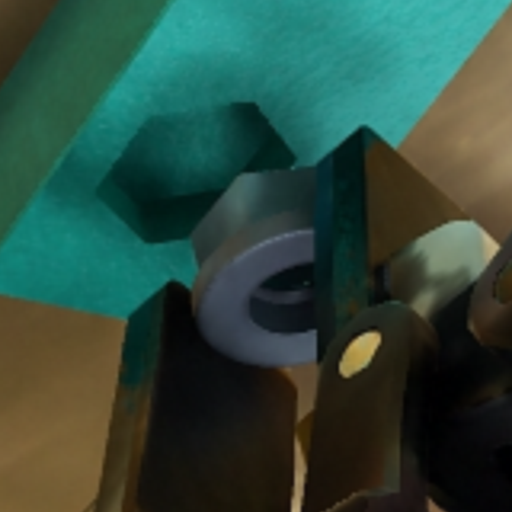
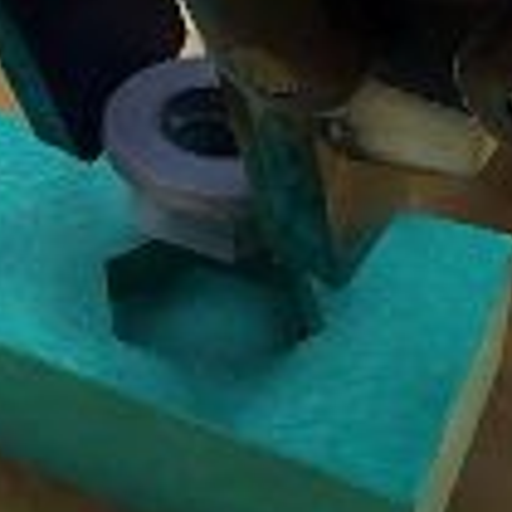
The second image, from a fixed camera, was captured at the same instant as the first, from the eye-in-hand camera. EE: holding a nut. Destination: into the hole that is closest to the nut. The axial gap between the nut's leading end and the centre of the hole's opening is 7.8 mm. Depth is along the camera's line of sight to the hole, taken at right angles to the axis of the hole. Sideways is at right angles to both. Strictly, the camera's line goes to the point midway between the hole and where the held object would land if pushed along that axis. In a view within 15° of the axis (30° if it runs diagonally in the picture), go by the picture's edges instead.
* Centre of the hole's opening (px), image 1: (197, 175)
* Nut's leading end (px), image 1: (277, 221)
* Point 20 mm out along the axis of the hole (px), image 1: (242, 302)
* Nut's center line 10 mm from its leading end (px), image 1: (296, 287)
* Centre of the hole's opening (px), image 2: (209, 295)
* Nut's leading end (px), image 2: (213, 197)
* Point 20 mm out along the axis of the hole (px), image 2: (207, 157)
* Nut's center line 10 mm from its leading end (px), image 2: (216, 132)
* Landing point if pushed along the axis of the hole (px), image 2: (214, 247)
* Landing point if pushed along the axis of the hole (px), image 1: (259, 175)
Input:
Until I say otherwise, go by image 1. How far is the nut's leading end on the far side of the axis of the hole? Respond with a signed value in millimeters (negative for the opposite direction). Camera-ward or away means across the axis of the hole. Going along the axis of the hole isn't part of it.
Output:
4.0
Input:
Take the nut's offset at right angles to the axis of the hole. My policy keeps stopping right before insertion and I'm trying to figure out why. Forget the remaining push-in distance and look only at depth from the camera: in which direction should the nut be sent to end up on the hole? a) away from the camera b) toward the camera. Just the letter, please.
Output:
b
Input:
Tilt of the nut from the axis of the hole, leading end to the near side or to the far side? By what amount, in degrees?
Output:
0°
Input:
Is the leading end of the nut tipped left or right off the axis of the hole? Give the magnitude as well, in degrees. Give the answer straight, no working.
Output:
Right, 4°
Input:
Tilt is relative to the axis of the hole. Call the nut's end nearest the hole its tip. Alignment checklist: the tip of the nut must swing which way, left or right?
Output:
left
